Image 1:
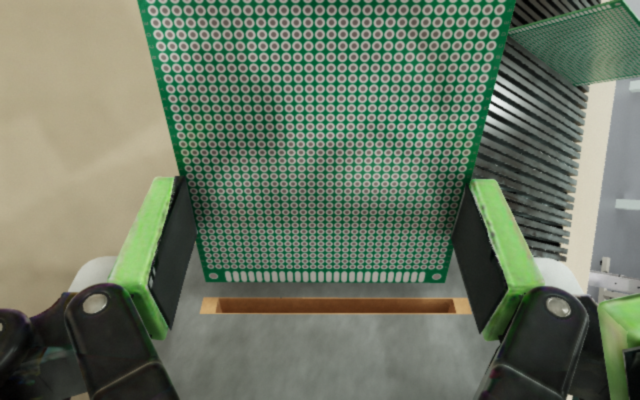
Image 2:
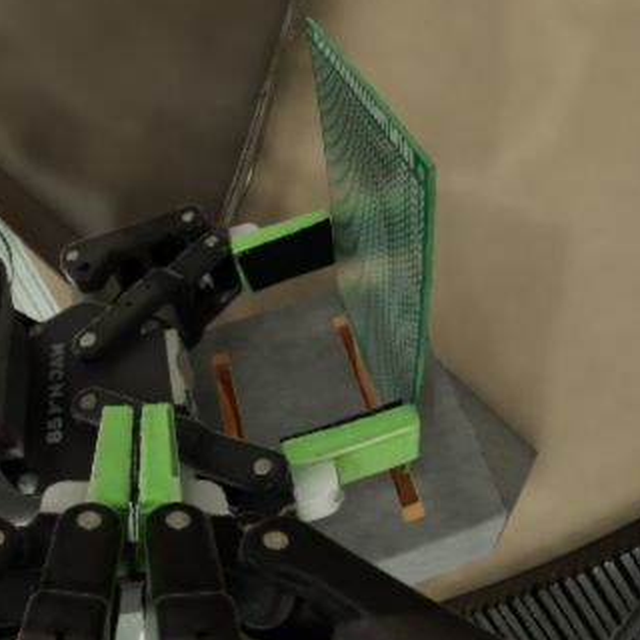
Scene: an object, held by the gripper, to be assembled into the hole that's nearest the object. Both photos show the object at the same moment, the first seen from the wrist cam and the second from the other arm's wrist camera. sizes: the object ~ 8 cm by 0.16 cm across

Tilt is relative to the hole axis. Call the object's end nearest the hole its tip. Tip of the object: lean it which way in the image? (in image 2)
Right

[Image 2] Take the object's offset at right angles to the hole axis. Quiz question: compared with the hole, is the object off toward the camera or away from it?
Away from it

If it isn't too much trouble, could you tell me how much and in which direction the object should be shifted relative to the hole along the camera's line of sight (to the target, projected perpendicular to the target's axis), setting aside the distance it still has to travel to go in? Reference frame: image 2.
3.9 mm toward the camera
